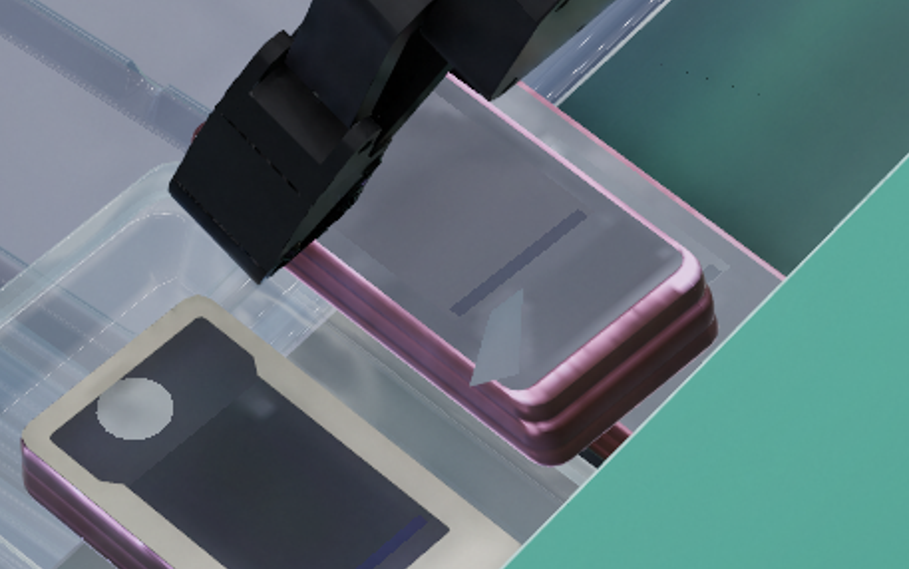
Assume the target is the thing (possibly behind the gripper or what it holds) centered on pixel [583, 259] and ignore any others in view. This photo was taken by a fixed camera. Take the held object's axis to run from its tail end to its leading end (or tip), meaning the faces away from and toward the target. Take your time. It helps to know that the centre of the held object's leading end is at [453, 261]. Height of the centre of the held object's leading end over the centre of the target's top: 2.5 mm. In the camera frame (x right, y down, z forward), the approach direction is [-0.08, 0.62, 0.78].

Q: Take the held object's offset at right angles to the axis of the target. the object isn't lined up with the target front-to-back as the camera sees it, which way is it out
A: forward, toward the camera
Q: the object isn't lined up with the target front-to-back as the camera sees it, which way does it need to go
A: back, away from the camera
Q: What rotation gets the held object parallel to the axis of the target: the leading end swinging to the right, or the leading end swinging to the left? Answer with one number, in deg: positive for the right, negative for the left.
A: -1
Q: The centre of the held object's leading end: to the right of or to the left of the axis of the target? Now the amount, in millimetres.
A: 26.7 mm left
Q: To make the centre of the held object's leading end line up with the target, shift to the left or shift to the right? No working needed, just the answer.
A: Right
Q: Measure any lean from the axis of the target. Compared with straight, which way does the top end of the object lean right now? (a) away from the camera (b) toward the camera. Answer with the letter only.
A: a
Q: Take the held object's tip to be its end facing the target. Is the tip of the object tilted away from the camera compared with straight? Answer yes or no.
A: no
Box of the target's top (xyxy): [320, 55, 850, 475]
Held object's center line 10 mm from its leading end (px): [453, 230]
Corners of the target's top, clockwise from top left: [320, 193], [501, 55], [850, 326], [671, 475]
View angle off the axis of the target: 37°
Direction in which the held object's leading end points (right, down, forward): [-0.06, 0.65, 0.76]
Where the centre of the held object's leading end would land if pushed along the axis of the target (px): [453, 268]
